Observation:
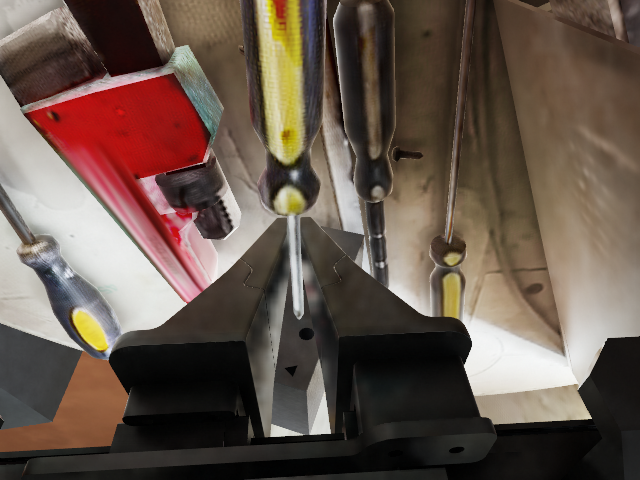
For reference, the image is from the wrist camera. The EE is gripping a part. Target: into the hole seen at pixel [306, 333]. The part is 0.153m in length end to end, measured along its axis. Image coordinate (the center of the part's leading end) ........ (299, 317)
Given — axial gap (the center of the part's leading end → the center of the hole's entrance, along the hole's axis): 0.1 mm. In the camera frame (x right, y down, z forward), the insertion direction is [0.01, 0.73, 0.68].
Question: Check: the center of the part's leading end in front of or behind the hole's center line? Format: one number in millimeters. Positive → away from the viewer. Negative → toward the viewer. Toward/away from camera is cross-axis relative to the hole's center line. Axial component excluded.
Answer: 8.4
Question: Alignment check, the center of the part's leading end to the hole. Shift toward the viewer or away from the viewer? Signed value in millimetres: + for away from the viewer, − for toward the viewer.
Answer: -8.4
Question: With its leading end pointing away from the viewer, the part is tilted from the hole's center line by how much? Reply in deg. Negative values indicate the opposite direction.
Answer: 1
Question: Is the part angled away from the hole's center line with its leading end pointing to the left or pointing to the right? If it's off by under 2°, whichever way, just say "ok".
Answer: ok
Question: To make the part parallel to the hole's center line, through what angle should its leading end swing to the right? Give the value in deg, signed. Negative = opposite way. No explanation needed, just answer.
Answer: 1
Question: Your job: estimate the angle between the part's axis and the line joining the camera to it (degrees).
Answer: 37
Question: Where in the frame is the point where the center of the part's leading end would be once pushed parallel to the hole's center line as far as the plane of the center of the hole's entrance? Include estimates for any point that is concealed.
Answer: (299, 318)
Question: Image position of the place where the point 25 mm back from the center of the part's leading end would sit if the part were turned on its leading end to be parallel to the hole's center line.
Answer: (296, 279)
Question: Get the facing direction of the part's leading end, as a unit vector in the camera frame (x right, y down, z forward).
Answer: [-0.02, 0.73, 0.69]
